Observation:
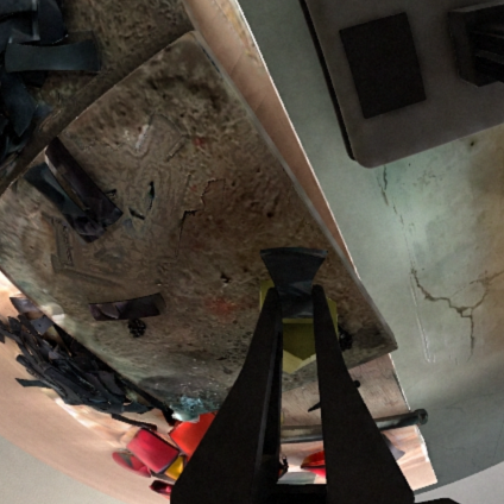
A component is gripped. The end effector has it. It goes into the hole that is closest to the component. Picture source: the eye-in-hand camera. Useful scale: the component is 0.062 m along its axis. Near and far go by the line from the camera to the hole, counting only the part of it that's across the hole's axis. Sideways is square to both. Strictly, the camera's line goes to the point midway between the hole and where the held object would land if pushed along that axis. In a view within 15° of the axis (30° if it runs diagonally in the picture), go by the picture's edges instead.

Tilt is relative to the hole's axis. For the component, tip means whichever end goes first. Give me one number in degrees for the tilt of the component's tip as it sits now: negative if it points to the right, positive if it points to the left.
-11.3°

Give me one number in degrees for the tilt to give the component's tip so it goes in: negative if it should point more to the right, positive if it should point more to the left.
+11.3°

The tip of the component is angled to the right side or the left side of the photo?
It is angled to the right side.
